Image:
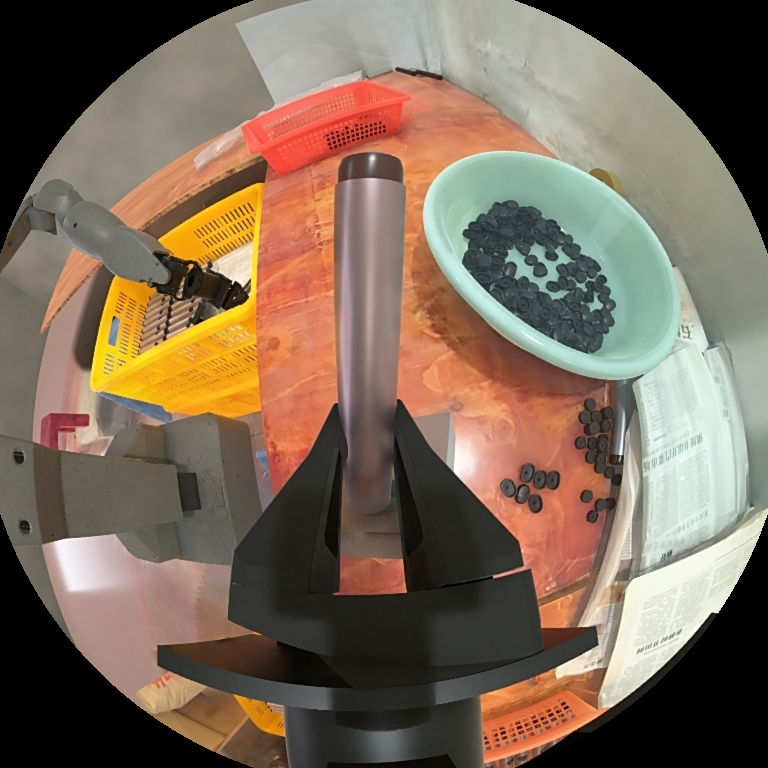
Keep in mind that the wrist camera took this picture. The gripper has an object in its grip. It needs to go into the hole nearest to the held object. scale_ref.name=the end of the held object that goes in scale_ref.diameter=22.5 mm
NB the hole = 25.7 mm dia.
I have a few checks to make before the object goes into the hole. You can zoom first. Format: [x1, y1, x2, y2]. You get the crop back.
[230, 350, 440, 560]
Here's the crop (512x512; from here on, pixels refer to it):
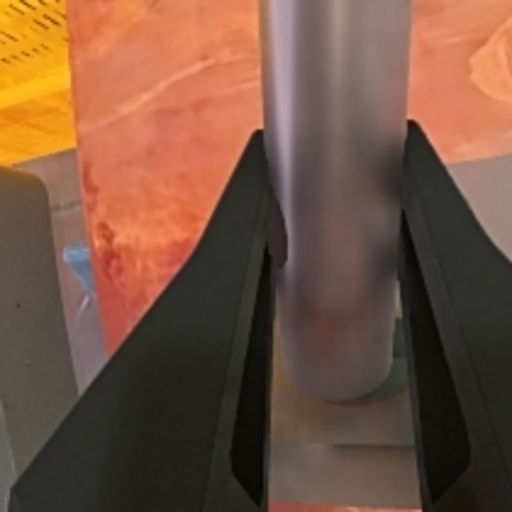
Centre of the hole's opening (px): (369, 355)
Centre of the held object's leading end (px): (337, 357)
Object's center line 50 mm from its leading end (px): (335, 157)
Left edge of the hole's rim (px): (314, 378)
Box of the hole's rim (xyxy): [313, 317, 427, 398]
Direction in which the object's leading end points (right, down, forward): [-0.03, 0.89, 0.45]
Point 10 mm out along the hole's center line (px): (355, 322)
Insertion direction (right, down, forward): [0.29, 0.90, 0.32]
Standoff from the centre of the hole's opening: 6.1 mm
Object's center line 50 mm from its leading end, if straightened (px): (246, 149)
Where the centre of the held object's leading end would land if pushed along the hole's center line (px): (346, 377)
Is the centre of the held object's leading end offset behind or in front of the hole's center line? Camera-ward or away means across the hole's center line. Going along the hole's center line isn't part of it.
In front
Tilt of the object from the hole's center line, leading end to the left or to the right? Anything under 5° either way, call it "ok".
Left
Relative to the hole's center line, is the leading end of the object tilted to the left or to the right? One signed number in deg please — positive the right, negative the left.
-15
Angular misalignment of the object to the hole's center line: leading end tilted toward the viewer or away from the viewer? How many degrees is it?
Away, 13°
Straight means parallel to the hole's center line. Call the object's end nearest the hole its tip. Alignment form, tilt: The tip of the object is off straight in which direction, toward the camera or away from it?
The tip is off straight by 13° away from the camera.
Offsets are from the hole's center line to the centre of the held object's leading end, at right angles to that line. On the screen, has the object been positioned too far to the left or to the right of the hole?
It has been positioned too far to the left.
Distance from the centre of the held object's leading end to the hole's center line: 7.5 mm
